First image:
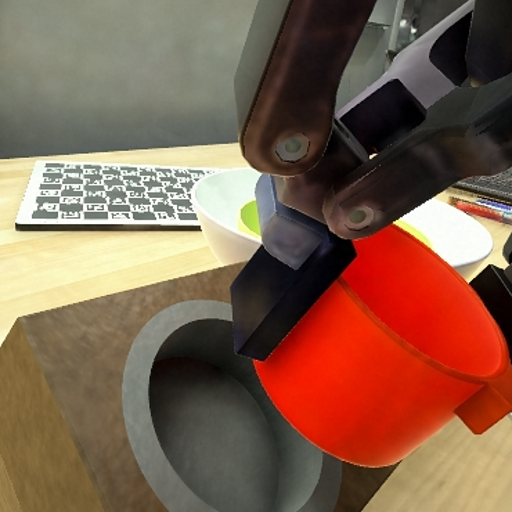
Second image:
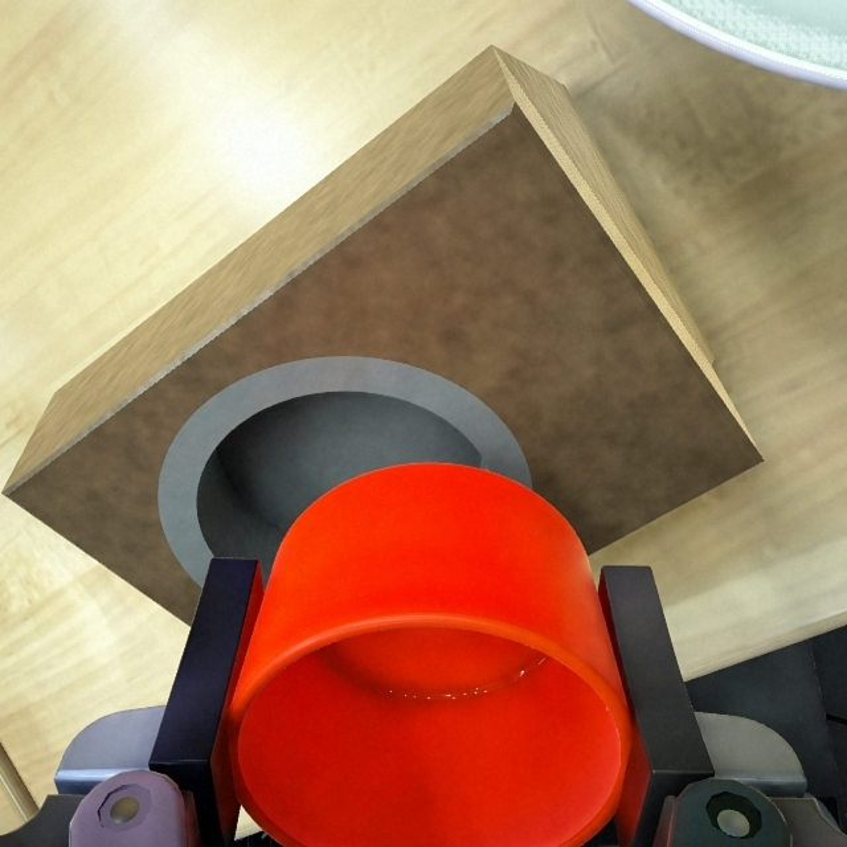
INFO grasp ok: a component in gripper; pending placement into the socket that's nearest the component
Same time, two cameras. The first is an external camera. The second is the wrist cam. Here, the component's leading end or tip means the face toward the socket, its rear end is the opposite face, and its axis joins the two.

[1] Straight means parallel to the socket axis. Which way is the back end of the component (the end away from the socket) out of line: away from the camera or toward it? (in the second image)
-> Toward it
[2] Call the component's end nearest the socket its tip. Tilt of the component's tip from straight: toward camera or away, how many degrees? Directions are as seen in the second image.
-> Away, 4°
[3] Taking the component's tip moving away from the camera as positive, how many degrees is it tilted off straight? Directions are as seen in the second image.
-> 4°
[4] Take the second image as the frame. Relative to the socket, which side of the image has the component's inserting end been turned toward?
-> Right
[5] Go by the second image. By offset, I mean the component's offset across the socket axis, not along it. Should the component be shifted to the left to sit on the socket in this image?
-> Yes
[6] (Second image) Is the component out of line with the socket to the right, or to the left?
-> right
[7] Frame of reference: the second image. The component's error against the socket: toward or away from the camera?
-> Toward
